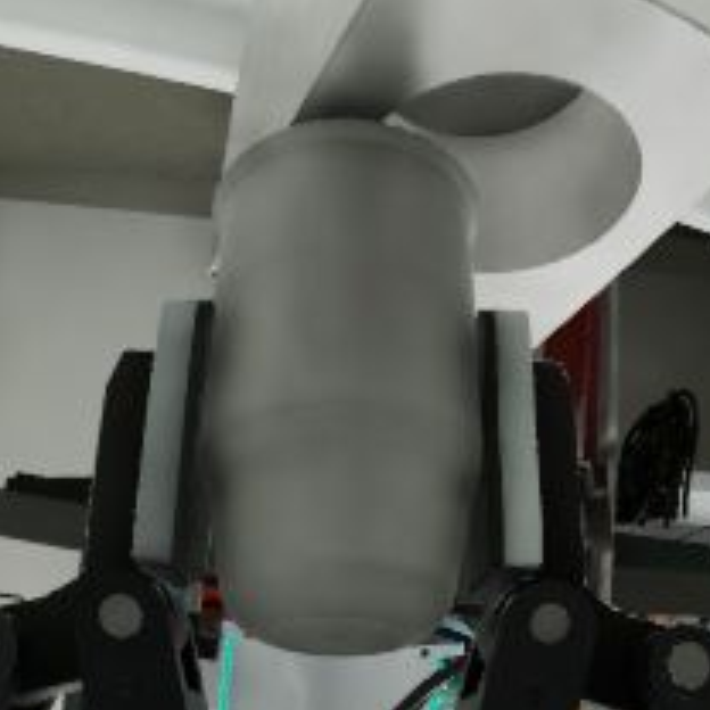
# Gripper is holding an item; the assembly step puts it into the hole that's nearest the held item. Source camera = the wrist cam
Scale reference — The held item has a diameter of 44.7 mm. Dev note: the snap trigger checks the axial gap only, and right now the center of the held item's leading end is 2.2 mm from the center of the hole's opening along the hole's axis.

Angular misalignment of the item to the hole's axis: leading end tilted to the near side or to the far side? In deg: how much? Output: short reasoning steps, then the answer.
If it were straight, the item would be seen about 48° from end-on
It's seen about 46° from end-on
Its back end leans 48 - 46 = 2° to the near side, so its leading end points to the far side
Final answer: 2° to the far side
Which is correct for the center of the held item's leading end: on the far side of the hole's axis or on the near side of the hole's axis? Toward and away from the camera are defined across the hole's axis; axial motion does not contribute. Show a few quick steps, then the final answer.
Leading end at (346, 212), hole at (500, 184)
Gap along the axis ≈ 2.2 mm
Pushed straight in, it lands at (346, 202)
Its miss has a component of 11.6 px to the far side
Scale that way ≈ 4.06 px/mm
Offset = 11.6 / 4.06 = 2.9 mm
Final answer: Far side
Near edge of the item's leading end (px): (332, 113)
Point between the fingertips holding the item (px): (344, 322)
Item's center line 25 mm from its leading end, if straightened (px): (343, 335)
